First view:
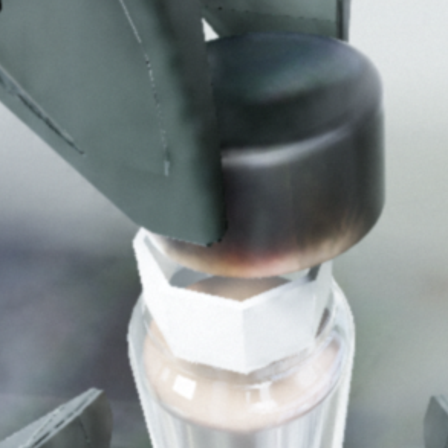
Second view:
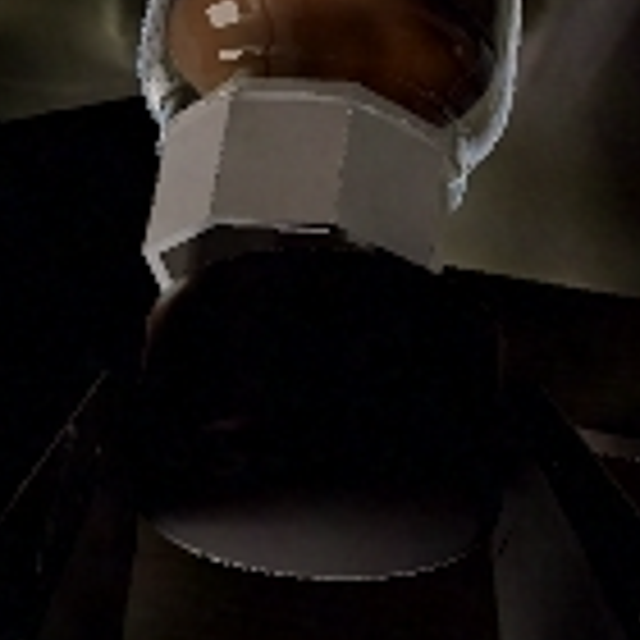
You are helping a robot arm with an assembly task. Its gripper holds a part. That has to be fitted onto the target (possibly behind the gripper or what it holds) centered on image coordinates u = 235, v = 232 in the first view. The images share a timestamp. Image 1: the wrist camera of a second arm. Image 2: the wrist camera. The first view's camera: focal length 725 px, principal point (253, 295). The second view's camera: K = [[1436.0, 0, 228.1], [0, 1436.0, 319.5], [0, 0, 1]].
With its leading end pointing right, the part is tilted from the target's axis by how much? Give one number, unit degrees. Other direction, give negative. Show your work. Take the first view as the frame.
Leading end at (262, 200)
10 mm back along its center line: (255, 142)
If it were straight, that would be at (261, 147)
The difference has a component of 6.2 px left
At about 7.03 px/mm, that's 6.2 / 7.03 = 0.9 mm
Its tail end leans asin(0.9 / 10) = 5° that way, so its leading end points right
Answer: 5
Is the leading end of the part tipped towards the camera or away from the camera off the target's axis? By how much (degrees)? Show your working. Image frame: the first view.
If it were straight, the part would be seen about 48° from end-on
It's seen about 55° from end-on
Its tail end leans 55 - 48 = 7° away from the camera, so its leading end points towards the camera
Answer: 7° towards
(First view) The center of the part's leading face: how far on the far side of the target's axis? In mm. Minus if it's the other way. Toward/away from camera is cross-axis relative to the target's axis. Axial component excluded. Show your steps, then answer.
The first view: leading end at (262, 200), target at (235, 232)
The second view: leading end at (323, 344), target at (292, 288)
Let g be the gap along the axis, d the offset away from the first view's camera, and s the offset to the right in the first view
s ≈ 4.4 mm
In the first view it looks 4.7 mm out along the axis: 0.72 g + 0.7 d - 0.02 s = 4.7
In the second view it looks 5.2 mm out along the axis: 0.91 g - 0.21 d + 0.35 s = 5.2
Solving: g = 4.5 mm, d = 2.2 mm
Answer: 2.2
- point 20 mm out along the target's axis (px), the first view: (229, 125)
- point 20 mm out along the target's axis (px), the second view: (263, 473)
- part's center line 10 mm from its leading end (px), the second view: (317, 430)
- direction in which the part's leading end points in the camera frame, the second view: [0.10, -0.86, 0.51]
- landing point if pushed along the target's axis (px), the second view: (329, 304)
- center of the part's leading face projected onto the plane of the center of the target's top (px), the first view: (263, 221)
